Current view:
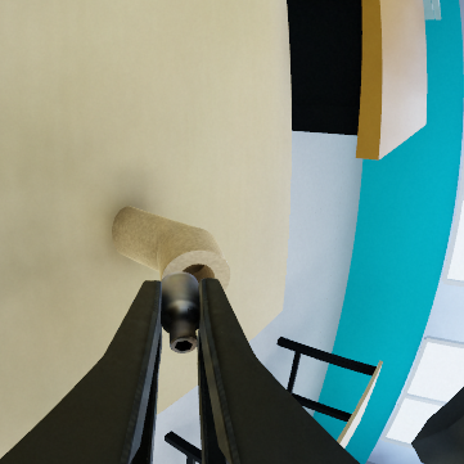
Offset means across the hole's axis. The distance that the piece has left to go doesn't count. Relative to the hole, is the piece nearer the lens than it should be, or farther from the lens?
Nearer

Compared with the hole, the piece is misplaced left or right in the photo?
Left

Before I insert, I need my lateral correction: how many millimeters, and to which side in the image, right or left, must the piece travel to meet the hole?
5.9 mm, right

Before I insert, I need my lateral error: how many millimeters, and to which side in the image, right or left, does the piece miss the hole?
5.9 mm, left

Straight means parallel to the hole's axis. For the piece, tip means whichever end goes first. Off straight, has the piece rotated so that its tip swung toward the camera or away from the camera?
Toward the camera

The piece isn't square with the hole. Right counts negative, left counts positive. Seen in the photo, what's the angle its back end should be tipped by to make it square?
-5.3°

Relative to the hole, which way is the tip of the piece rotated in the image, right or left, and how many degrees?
Right, 5.3 degrees

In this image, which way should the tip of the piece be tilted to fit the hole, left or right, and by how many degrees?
Left, 5.3 degrees
